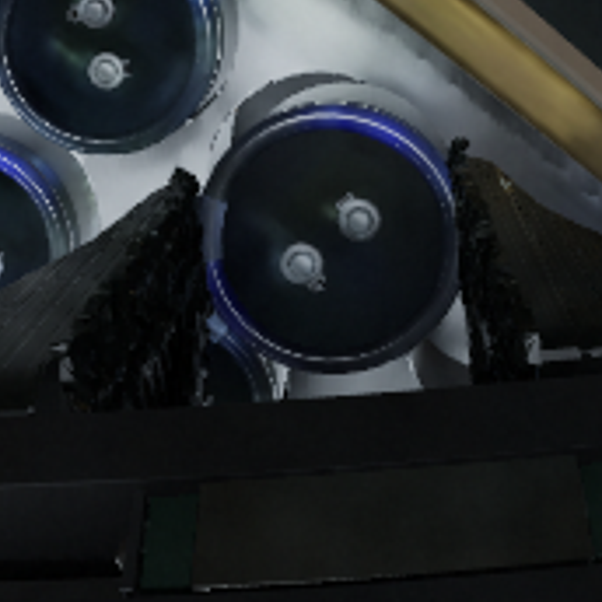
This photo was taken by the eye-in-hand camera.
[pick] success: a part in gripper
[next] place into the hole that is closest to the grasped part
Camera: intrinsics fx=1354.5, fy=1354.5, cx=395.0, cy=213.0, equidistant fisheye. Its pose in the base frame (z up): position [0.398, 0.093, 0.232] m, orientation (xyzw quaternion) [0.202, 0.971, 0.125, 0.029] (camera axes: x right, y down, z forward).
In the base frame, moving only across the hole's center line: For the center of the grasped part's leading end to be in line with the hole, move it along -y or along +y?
-y
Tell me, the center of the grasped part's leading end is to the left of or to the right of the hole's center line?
right
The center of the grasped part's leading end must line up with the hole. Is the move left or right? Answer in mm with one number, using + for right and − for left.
-5.1
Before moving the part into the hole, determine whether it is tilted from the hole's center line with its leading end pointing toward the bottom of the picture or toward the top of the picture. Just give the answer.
down
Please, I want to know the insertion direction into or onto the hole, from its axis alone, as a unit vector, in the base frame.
[0.00, 0.00, -1.00]
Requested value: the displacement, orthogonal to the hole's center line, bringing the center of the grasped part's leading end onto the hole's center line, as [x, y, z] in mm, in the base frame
[4.5, -2.5, 0.0]
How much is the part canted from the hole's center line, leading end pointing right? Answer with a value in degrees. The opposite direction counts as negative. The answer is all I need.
0
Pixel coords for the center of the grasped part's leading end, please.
(345, 192)
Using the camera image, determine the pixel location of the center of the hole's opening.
(318, 183)
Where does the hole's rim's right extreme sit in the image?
(430, 183)
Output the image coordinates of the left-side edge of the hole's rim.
(206, 183)
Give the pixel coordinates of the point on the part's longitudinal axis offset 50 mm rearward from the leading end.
(329, 243)
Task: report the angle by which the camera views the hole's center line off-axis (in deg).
14°
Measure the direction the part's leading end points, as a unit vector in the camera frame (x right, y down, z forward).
[0.01, -0.16, 0.99]
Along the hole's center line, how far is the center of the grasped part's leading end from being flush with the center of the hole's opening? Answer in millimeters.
Unclear from nearly end-on: about 0 to 19 mm. A side view would help.
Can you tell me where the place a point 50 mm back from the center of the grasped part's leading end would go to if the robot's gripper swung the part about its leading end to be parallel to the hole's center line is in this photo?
(331, 279)
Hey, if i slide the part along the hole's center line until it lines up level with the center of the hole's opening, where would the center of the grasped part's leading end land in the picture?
(346, 186)
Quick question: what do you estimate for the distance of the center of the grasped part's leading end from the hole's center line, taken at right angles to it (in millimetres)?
5.1 mm
